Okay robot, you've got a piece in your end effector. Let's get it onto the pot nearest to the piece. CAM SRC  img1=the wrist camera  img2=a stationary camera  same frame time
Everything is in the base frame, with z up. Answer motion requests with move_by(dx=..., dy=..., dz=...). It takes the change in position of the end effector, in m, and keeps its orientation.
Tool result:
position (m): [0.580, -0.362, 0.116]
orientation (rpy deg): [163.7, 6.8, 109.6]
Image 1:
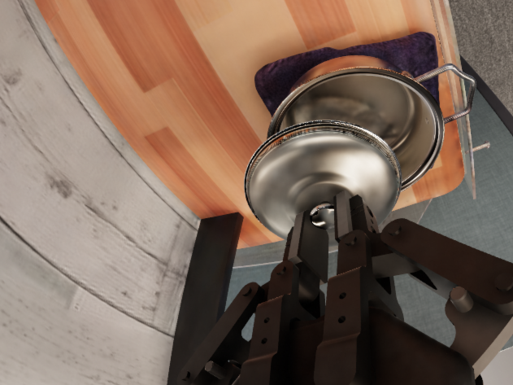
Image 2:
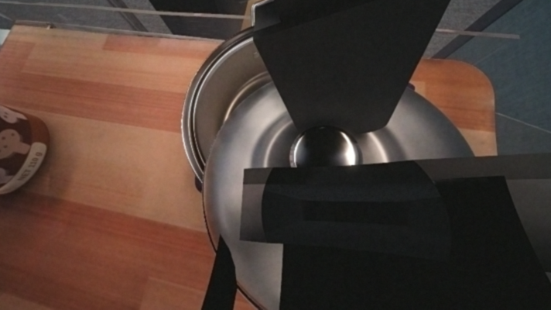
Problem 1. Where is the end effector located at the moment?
[0.580, -0.362, 0.116]
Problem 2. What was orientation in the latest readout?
[163.7, 6.8, 109.6]
